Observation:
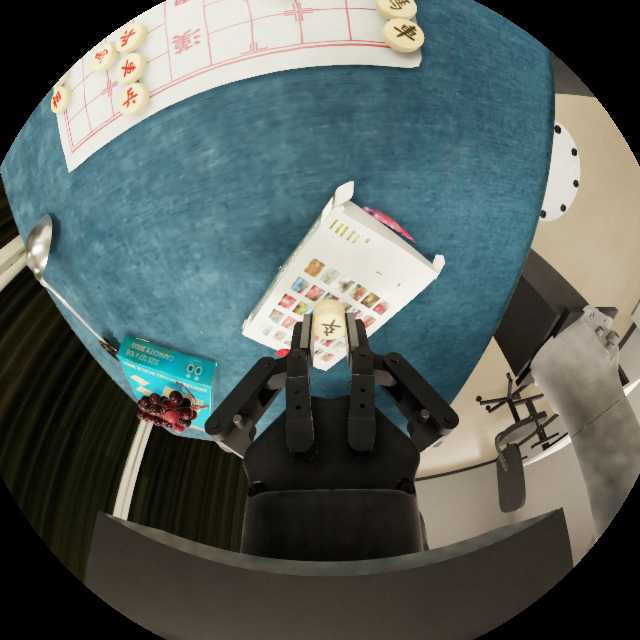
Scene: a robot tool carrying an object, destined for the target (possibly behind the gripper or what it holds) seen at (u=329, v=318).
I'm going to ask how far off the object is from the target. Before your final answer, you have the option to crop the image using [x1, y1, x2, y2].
[280, 260, 380, 360]
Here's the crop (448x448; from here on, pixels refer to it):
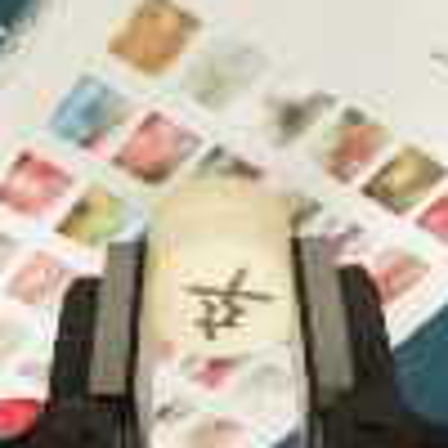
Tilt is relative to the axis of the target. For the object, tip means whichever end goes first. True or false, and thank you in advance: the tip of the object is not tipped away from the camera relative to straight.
False
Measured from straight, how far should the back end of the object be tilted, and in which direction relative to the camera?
5°, away from the camera
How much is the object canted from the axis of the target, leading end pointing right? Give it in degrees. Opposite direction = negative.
0
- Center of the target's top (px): (220, 262)
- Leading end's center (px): (219, 268)
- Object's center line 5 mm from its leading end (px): (220, 285)
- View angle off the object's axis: 37°
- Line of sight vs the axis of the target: 42°
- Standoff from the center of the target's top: 0.0020 m
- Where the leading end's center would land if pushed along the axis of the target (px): (219, 260)
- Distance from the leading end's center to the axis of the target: 0.0005 m
